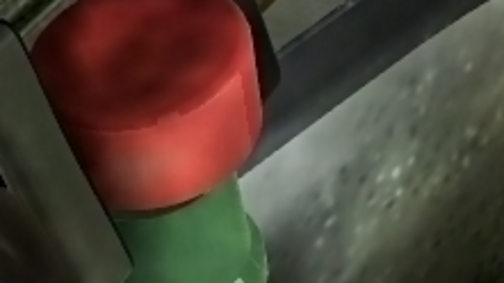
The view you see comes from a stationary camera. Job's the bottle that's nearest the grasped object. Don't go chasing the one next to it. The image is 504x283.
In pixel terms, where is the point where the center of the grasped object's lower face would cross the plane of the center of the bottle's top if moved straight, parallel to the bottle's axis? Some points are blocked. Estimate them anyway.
(160, 154)

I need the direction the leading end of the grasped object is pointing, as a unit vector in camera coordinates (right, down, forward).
[0.20, 0.69, 0.70]

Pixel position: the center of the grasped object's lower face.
(153, 129)

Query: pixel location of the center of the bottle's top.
(144, 157)

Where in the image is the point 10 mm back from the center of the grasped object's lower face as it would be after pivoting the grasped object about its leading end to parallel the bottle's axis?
(136, 65)

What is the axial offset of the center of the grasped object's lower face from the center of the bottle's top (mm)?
4.2 mm

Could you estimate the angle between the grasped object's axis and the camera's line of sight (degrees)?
47°

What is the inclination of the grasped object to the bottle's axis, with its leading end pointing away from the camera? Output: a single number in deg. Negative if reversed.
2

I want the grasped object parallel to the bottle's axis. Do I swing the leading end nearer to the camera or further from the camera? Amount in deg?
nearer, 2°

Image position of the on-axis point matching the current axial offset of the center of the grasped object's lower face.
(137, 132)
